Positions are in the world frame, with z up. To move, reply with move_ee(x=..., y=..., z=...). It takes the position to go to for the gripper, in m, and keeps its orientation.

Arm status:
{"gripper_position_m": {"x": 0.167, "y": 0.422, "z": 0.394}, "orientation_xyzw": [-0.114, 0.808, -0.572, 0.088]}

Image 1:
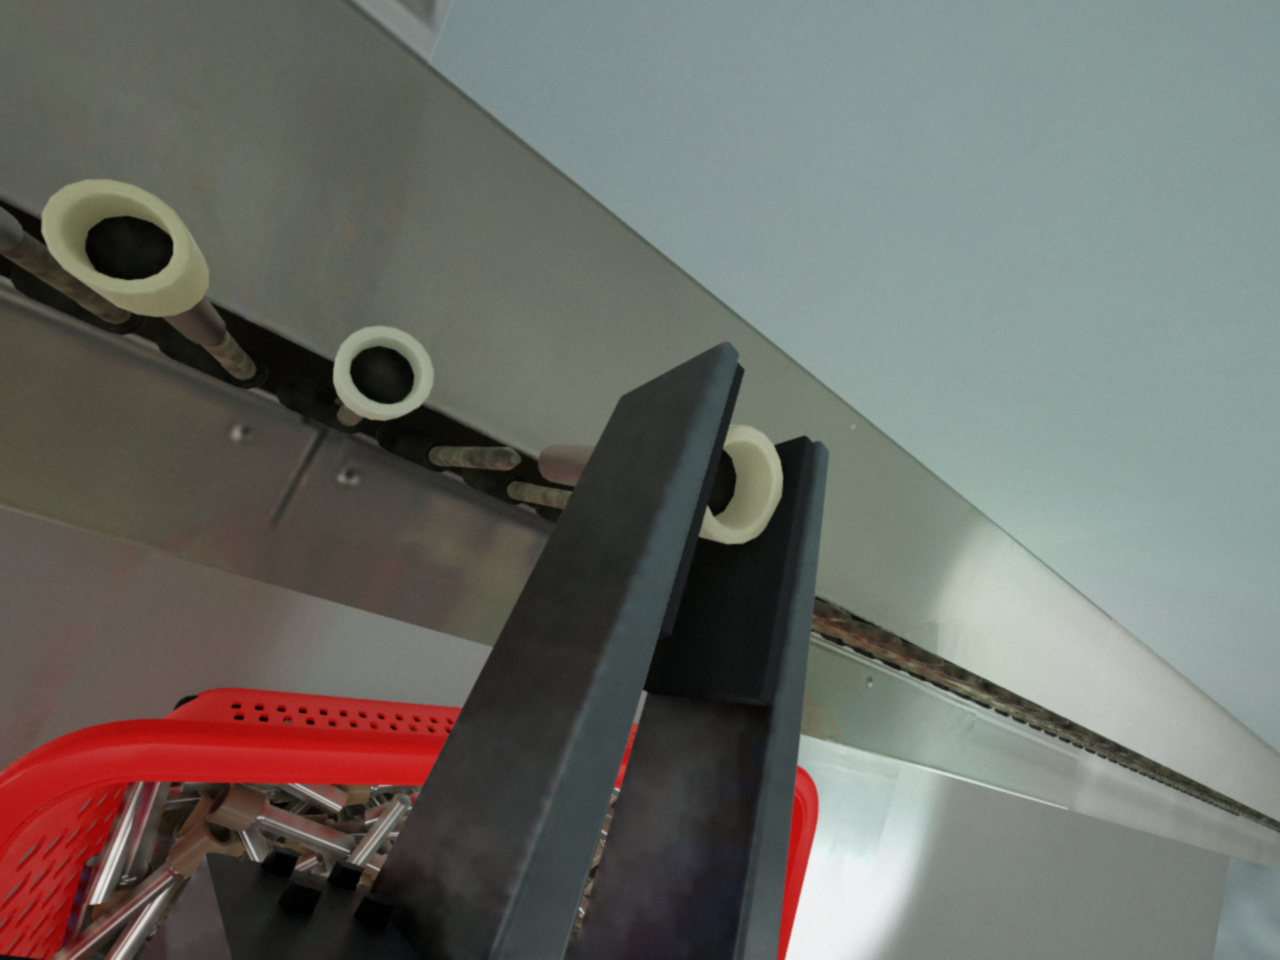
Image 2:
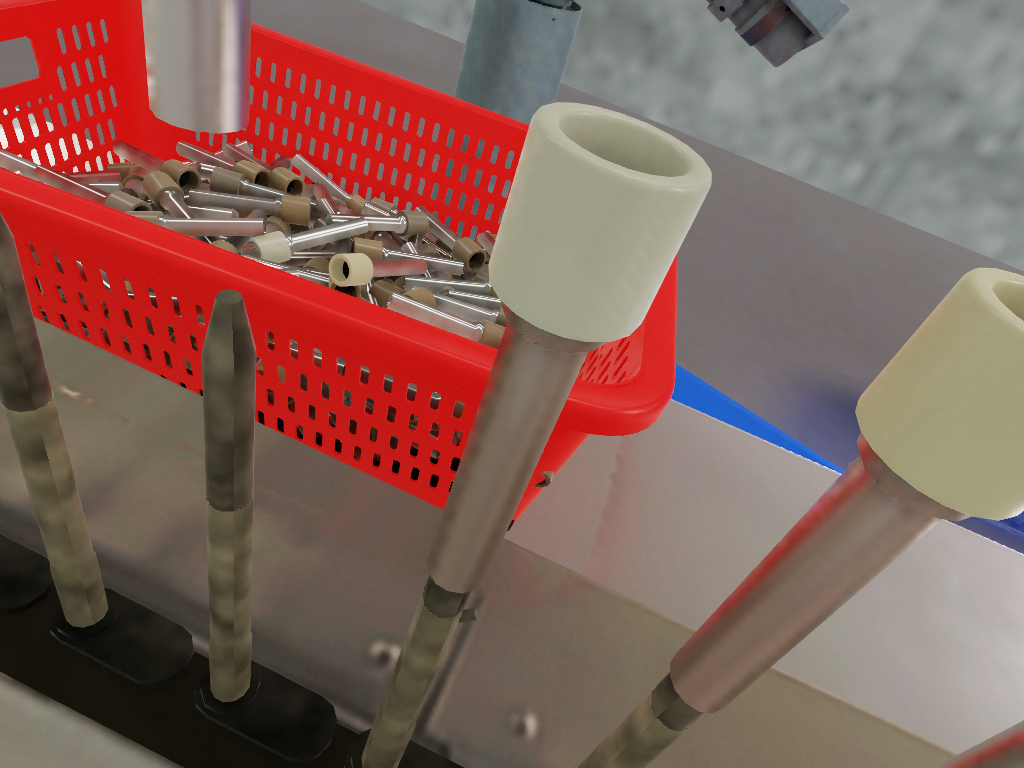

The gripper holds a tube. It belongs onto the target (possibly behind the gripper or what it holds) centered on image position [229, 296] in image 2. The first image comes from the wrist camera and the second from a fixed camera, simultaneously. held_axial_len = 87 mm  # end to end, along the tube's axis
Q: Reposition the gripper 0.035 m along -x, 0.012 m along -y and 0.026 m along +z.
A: move_ee(x=0.132, y=0.410, z=0.420)

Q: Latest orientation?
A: [-0.114, 0.808, -0.572, 0.088]

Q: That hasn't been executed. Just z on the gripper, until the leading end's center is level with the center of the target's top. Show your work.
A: Now at {"x": 0.167, "y": 0.422, "z": 0.394}
Move by {"x": 0.000, "y": 0.000, "z": -0.029}
x: 0.167 + 0.000 = 0.167
y: 0.422 + 0.000 = 0.422
z: 0.394 - 0.029 = 0.365
Answer: move_ee(x=0.167, y=0.422, z=0.365)
